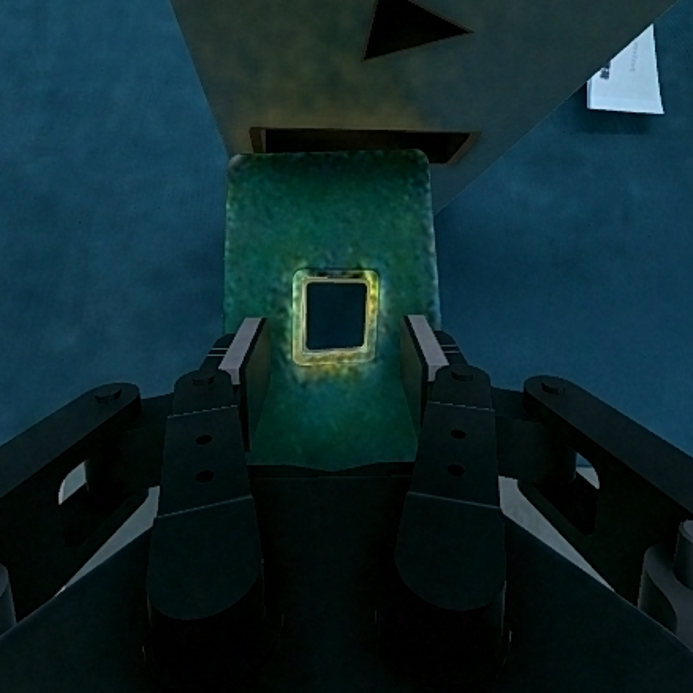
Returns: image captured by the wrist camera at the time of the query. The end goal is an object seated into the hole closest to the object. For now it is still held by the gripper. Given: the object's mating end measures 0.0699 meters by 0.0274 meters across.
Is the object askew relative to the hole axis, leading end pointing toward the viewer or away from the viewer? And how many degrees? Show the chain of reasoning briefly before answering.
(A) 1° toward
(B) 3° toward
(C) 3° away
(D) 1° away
If it were straight, the object would be seen about 70° from end-on
It's seen about 73° from end-on
Its tail end leans 73 - 70 = 3° away from the viewer, so its leading end points toward the viewer
So: B
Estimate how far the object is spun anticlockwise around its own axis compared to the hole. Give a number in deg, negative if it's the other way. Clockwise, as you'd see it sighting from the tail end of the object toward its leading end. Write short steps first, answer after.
Across its leading end, its midline runs from (239, 163) to (418, 159)
Matched to the hole, that would run from (238, 160) to (417, 161)
So it's rolled about 5° anticlockwise
So: +5
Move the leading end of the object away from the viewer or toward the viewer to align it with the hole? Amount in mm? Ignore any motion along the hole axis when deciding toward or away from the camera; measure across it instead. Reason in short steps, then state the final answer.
Leading end at (329, 161), hole at (362, 148)
Gap along the axis ≈ 4.2 mm
Pushed straight in, it lands at (329, 150)
Its miss has a component of 1.4 px away from the viewer
Scale that way ≈ 1.01 px/mm
Offset = 1.4 / 1.01 = 1.4 mm
So: toward, 1.4 mm
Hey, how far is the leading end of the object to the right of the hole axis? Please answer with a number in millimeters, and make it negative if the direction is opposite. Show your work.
Leading end at (329, 161), hole at (362, 148)
Gap along the axis ≈ 4.2 mm
Pushed straight in, it lands at (329, 150)
Its miss has a component of 33.3 px to the left
Scale that way ≈ 2.7 px/mm
Offset = 33.3 / 2.7 = 12.3 mm
So: -12.3
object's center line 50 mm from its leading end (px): (333, 297)
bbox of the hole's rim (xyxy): [259, 129, 472, 163]
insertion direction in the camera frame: [-0.03, -0.98, 0.21]
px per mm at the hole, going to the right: 2.7
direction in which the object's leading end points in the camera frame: [-0.03, -0.99, 0.16]
